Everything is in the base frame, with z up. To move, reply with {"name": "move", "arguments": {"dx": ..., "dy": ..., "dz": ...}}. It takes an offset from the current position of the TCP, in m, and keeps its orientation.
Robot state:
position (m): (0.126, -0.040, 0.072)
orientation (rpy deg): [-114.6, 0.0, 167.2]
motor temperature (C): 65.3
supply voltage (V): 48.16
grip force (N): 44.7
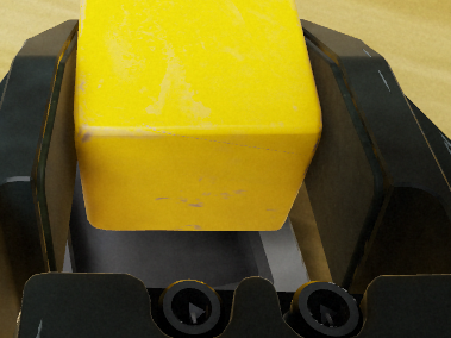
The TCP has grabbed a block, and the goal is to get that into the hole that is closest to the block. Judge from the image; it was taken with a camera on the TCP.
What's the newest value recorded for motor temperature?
65.3 C

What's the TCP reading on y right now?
-0.040
